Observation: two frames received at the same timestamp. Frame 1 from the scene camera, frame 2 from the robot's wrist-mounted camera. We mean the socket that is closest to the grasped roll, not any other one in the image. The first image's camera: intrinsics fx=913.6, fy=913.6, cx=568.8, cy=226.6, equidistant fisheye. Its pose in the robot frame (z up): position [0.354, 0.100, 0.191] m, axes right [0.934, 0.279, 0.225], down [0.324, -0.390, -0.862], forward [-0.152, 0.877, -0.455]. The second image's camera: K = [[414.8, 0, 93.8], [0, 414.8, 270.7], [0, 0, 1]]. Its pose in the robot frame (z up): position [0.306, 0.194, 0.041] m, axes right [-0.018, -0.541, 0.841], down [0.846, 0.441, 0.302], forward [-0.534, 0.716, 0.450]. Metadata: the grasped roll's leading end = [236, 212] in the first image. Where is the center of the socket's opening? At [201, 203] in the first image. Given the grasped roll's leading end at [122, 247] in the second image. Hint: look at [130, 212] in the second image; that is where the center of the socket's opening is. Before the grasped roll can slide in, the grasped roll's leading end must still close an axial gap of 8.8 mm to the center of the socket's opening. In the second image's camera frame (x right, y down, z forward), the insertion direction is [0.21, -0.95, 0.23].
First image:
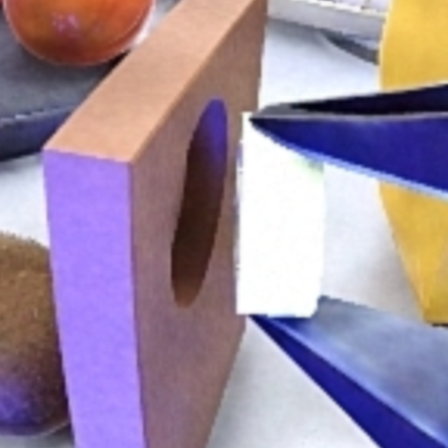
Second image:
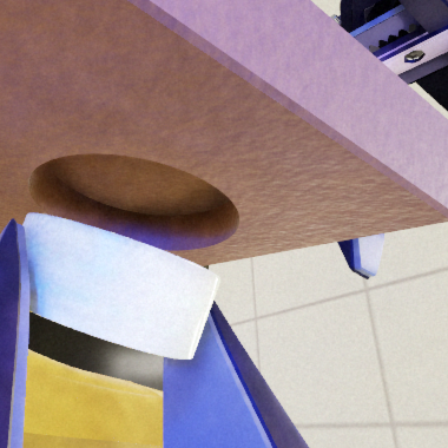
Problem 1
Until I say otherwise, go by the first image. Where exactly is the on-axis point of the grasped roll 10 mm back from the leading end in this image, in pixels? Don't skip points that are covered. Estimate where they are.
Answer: [279, 214]
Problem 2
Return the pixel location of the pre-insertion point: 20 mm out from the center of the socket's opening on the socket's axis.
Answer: [284, 217]
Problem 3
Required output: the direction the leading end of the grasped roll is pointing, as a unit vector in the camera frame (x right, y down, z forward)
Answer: [-0.92, -0.03, -0.38]
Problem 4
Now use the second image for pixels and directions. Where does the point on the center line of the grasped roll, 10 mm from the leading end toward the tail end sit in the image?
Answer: [108, 289]
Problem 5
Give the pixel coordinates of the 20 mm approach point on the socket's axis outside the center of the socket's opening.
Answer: [112, 296]
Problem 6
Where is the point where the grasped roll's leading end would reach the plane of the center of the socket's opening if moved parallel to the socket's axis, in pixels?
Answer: [130, 211]
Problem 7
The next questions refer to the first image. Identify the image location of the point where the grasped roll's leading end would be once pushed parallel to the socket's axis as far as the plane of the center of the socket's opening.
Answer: [200, 206]
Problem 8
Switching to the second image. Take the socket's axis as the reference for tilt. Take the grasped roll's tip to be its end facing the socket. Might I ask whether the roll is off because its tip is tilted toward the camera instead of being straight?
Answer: Yes
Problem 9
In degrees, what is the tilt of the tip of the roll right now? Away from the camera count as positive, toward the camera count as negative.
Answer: -12°
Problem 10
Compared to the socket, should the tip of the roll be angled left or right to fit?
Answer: Left.
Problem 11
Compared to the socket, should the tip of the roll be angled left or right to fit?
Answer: Left.
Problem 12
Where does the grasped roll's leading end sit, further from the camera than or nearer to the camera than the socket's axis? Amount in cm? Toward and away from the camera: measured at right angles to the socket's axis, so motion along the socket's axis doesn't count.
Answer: nearer, 0.07 cm
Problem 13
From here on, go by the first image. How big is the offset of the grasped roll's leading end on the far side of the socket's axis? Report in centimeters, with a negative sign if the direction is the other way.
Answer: -0.03
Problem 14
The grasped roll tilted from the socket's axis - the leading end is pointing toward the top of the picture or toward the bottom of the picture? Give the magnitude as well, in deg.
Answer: down, 7 degrees
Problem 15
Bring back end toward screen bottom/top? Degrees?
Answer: Toward screen bottom, 7°
